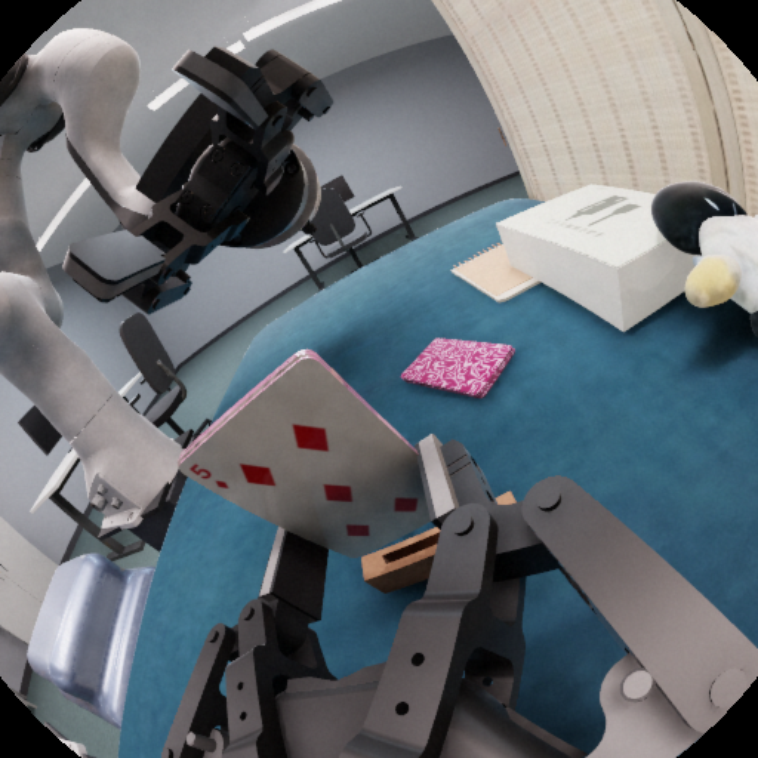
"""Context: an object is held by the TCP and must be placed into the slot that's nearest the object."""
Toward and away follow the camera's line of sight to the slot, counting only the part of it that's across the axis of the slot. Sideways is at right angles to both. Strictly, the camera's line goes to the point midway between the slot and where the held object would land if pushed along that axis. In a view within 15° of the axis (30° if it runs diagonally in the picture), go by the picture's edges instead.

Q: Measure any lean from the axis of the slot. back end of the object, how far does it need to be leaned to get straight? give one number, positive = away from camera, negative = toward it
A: +2°

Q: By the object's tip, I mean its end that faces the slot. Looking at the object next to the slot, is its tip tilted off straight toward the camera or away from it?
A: Its tip is tilted off away from the camera.

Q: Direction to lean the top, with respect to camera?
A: Away from the camera.

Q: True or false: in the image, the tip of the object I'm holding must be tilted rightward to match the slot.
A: False

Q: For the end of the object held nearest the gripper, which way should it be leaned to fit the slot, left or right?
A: right

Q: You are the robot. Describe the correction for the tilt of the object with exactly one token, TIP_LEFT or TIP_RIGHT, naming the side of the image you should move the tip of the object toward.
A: TIP_LEFT

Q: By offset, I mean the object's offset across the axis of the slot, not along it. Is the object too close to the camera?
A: Yes.

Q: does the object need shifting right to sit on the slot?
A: yes

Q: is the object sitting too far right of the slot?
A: no
